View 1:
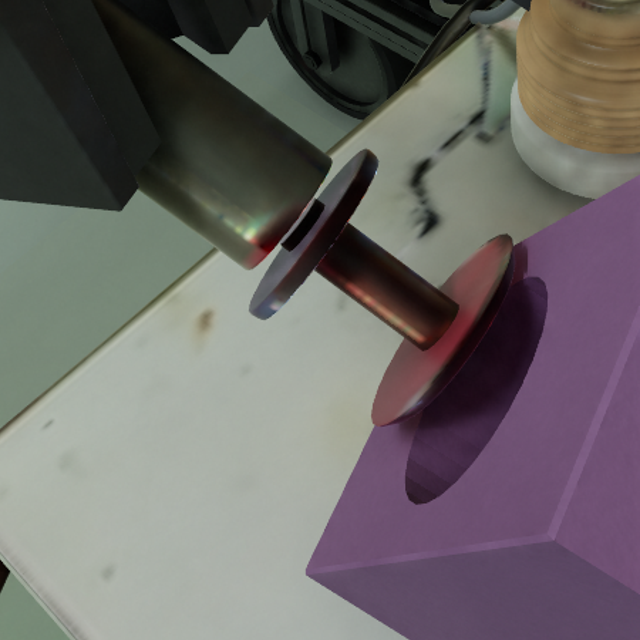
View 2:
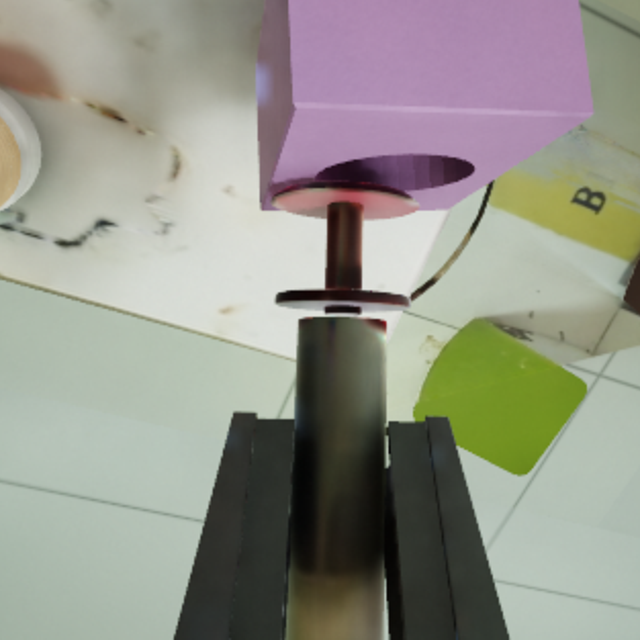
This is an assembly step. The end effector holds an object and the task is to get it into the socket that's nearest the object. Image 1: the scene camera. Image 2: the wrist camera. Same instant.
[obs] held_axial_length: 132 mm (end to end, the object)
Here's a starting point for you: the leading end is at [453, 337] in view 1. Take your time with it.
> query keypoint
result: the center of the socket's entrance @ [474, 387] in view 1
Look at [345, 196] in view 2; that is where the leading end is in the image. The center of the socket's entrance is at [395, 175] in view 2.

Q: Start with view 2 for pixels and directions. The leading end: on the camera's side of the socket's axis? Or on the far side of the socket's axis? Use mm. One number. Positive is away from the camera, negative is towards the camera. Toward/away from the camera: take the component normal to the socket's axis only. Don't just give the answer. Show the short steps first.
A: View 2: leading end at [345, 196], socket at [395, 175]
View 1: leading end at [453, 337], socket at [474, 387]
Let g be the gap along the axis, d the offset away from view 2's camera, and s the offset to the right in view 2
s ≈ -11.3 mm
In view 2 it looks 3.7 mm out along the axis: 0.96 g + 0.28 d + 0.01 s = 3.7
In view 1 it looks -4.3 mm across the axis (down is positive): 0.64 d + 0.77 s = -4.3
Solving: g = 2.0 mm, d = 6.9 mm
=> +6.9

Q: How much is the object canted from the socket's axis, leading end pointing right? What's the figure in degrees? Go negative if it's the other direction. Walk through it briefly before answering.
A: Leading end at [345, 196]
50 mm back along its center line: [339, 422]
If it were straight, that would be at [358, 421]
The difference has a component of 18.6 px left
At about 4.68 px/mm, that's 18.6 / 4.68 = 4.0 mm
Its tail end leans asin(4.0 / 50) = 5° that way, so its leading end points right
=> +5

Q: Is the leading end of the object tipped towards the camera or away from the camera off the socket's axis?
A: Away
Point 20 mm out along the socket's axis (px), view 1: [344, 305]
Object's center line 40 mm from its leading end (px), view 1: [223, 165]
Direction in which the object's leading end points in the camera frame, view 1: [0.80, 0.60, -0.02]
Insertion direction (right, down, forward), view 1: [0.85, 0.53, 0.01]
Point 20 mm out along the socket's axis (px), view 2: [401, 266]
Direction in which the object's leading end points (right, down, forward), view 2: [0.02, -0.98, 0.20]
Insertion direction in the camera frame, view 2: [-0.06, -0.98, 0.17]
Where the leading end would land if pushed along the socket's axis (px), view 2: [345, 187]
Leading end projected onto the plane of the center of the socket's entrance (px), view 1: [465, 345]
